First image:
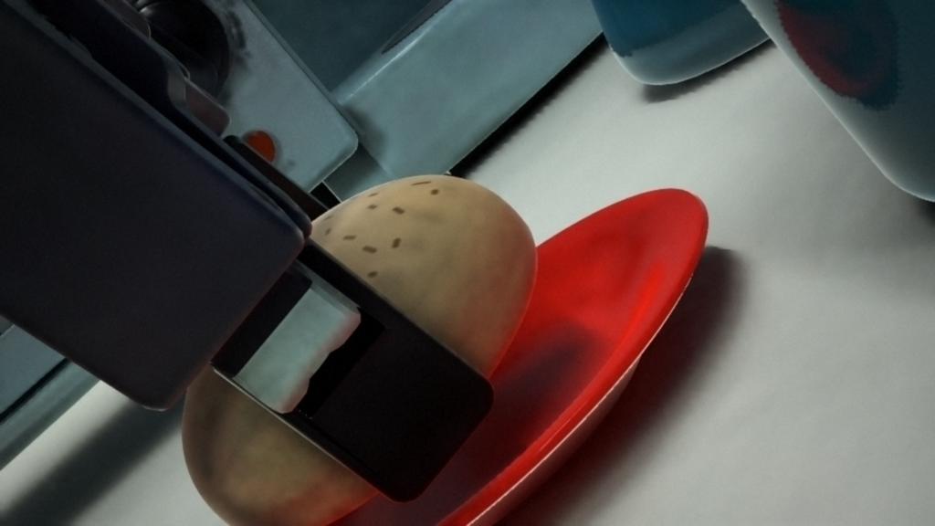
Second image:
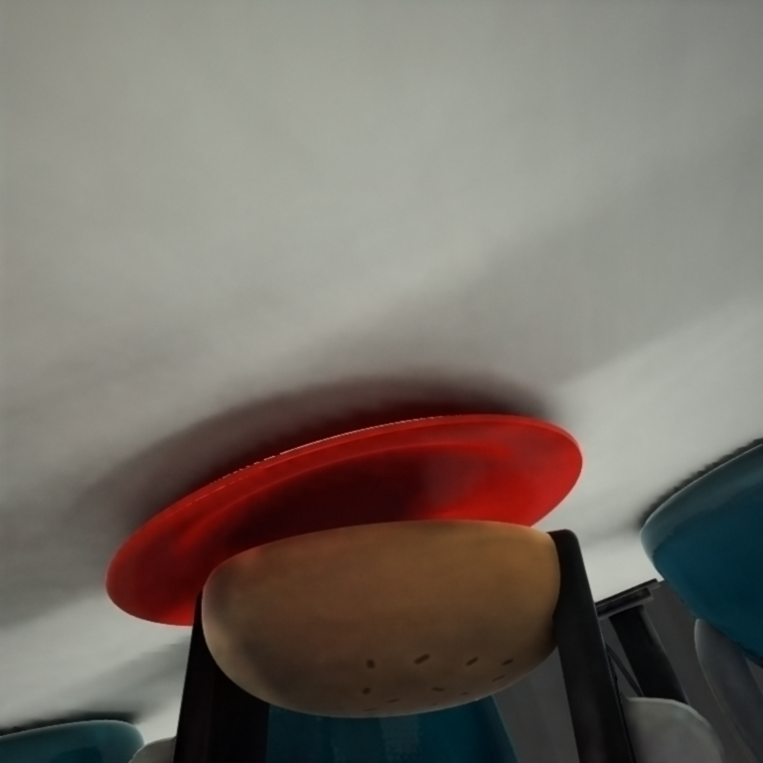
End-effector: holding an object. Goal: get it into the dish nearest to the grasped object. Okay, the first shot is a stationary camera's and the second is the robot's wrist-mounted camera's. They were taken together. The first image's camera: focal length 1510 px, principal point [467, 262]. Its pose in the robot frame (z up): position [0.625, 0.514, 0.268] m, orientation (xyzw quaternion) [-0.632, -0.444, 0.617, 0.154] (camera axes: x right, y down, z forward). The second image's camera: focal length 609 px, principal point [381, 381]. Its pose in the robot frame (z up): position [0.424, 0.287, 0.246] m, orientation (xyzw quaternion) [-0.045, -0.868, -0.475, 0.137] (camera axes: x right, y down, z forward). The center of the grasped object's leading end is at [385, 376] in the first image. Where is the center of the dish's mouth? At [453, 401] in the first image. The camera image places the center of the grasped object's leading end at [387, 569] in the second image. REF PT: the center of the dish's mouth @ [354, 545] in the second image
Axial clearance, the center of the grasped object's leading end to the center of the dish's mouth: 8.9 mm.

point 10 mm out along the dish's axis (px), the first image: [412, 355]
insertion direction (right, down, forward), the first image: [0.64, 0.74, 0.19]
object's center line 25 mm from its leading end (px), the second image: [399, 714]
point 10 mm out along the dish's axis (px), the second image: [367, 591]
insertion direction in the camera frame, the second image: [-0.28, -0.81, 0.51]
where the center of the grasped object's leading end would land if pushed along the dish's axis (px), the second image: [375, 526]
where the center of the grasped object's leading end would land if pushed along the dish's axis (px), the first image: [420, 415]
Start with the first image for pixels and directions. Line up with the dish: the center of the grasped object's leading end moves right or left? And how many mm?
right, 5.6 mm
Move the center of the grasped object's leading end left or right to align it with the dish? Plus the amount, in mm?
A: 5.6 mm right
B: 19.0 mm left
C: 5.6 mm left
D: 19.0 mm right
A
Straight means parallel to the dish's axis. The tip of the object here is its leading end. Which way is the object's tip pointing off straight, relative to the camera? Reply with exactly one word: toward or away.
away
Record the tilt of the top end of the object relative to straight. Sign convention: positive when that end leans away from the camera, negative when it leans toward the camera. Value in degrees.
-11°
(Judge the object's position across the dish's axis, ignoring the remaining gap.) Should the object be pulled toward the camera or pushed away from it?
pulled
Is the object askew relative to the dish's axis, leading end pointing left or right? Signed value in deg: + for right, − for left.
4
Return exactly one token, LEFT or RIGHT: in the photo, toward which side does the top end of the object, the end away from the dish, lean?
LEFT
